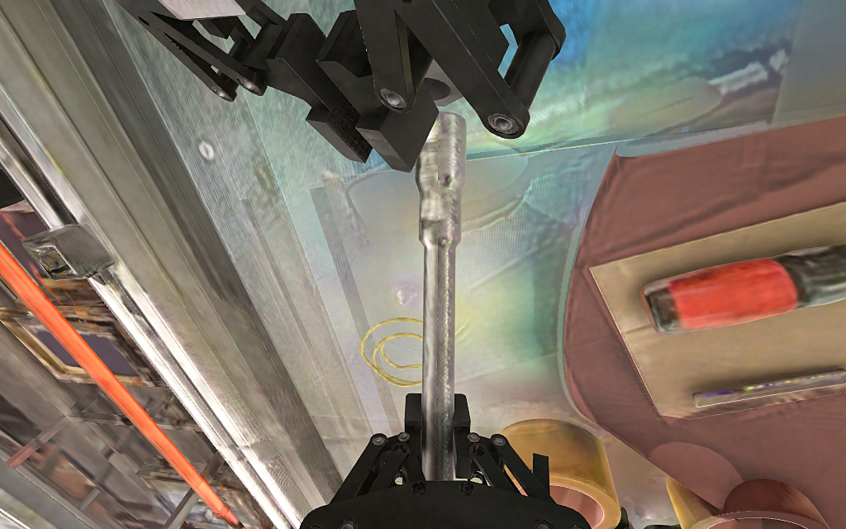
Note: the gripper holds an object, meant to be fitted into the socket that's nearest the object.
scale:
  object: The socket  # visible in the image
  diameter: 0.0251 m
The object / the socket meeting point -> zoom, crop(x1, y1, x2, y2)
crop(270, 0, 600, 330)
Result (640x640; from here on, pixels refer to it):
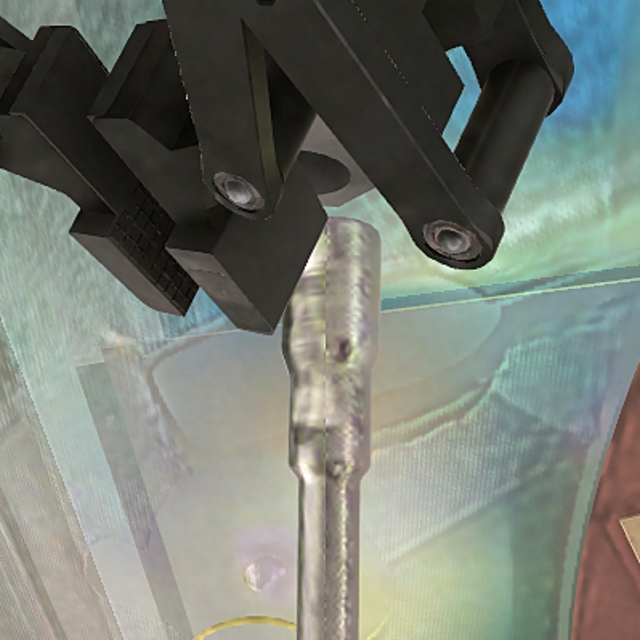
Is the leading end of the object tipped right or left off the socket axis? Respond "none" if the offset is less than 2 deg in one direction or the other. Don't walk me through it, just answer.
Left
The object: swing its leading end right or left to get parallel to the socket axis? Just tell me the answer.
Right
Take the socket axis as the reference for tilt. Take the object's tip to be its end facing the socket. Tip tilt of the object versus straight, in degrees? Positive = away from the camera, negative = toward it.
+7°
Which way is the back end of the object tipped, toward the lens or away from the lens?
Toward the lens
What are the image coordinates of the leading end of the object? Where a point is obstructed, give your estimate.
(331, 238)
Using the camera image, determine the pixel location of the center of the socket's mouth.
(300, 174)
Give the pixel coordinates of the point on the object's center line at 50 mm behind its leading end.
(329, 441)
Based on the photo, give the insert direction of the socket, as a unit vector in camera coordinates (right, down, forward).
[0.07, -1.00, -0.06]
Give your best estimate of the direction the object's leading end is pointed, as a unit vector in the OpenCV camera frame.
[0.01, -1.00, 0.06]
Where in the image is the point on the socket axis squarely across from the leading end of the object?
(295, 238)
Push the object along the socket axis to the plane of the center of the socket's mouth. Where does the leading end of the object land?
(336, 173)
